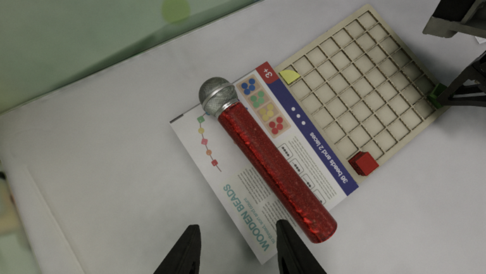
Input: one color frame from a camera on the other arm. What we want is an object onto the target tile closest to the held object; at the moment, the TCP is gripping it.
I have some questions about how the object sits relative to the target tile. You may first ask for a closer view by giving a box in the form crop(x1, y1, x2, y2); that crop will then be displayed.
crop(386, 60, 486, 160)
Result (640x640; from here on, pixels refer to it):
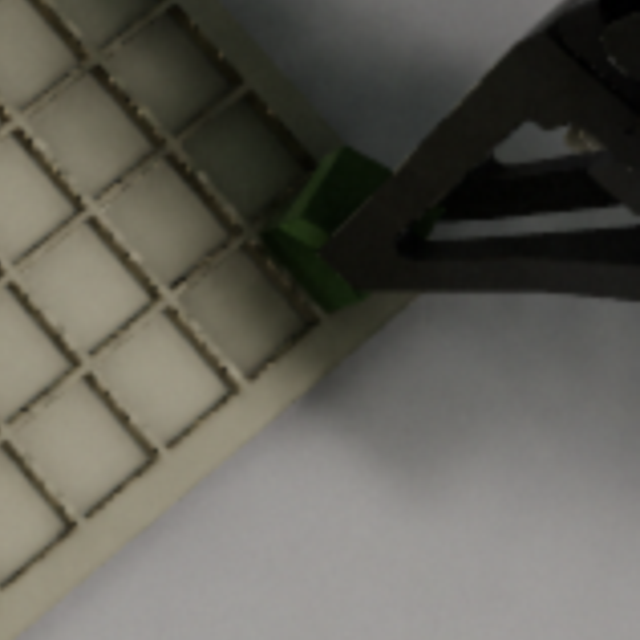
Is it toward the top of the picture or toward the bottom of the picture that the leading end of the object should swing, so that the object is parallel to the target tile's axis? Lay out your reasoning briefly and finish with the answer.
Leading end at (352, 220)
10 mm back along its center line: (394, 199)
If it were straight, that would be at (399, 204)
The difference has a component of 6.5 px toward the top of the picture
At about 4.4 px/mm, that's 6.5 / 4.4 = 1.5 mm
Its tail end leans asin(1.5 / 10) = 9° that way, so its leading end points toward the bottom of the picture
=> Up
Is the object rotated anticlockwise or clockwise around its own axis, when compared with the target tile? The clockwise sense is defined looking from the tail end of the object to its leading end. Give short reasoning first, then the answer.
Across its leading end, its midline runs from (301, 191) to (403, 250)
Matched to the target tile, that would run from (307, 184) to (397, 258)
So it's rolled about 13° anticlockwise
=> Anticlockwise
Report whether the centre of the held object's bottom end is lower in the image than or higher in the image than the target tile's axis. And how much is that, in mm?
Higher, 3.5 mm
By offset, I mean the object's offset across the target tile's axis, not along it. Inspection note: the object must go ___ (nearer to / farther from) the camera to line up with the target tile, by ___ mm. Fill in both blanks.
Farther from, 7.4 mm
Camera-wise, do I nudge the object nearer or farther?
farther
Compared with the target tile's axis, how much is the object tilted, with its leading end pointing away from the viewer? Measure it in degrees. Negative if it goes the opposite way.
+2
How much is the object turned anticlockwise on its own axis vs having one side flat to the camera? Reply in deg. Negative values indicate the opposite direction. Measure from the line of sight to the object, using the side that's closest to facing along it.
+25
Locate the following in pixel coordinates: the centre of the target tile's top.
(360, 233)
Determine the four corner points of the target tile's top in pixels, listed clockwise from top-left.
(289, 222), (358, 164), (431, 244), (362, 303)
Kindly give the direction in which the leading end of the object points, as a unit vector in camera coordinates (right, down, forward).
[0.04, 0.27, 0.96]
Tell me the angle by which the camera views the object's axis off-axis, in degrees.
51°
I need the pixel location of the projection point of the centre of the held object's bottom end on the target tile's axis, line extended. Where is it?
(384, 225)
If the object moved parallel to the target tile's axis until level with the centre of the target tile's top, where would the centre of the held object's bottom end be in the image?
(328, 228)
